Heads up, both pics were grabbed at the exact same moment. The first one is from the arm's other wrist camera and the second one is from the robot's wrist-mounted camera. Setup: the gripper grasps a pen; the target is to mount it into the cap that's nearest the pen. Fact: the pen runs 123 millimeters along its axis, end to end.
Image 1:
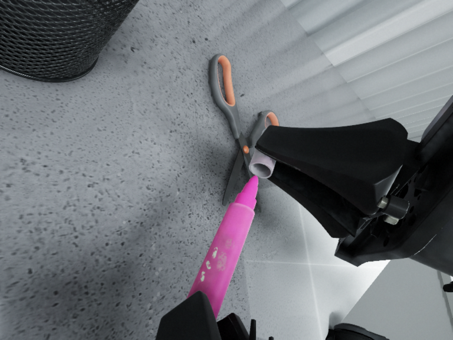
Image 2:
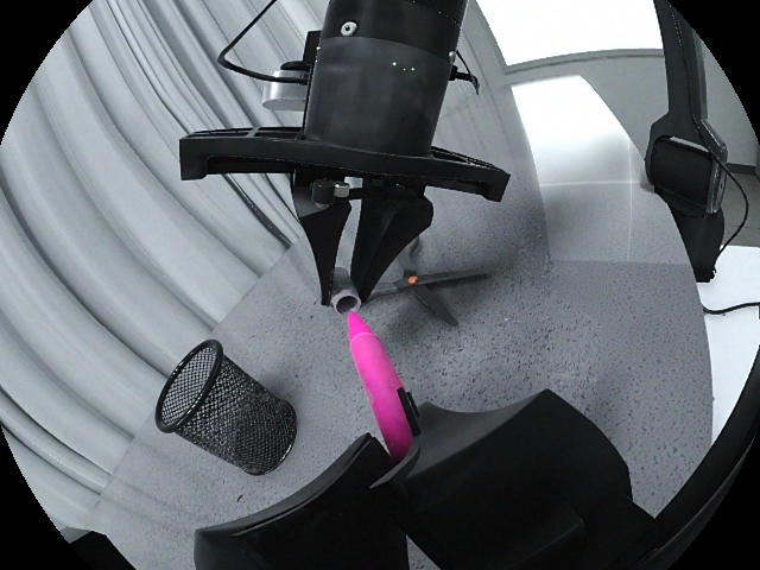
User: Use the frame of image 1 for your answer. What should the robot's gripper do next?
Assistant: It's lined up and straight, so push it straight in.
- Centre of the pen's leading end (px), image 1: (256, 176)
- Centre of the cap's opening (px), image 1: (260, 170)
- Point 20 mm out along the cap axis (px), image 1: (251, 196)
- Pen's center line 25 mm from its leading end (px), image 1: (242, 210)
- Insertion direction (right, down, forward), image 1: [0.35, -0.74, 0.57]
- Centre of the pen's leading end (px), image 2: (351, 312)
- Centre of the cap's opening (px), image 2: (347, 305)
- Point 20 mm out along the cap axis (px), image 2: (356, 328)
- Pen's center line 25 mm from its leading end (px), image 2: (364, 343)
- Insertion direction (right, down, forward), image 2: [-0.31, -0.49, 0.82]
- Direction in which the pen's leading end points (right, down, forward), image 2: [-0.32, -0.52, 0.79]
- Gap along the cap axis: 4 mm
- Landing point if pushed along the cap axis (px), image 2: (349, 308)
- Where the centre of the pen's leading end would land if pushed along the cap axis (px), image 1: (257, 171)
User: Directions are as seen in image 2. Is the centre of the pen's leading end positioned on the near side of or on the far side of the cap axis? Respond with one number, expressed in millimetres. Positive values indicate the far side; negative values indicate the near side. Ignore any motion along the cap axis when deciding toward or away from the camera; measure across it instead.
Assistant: 2
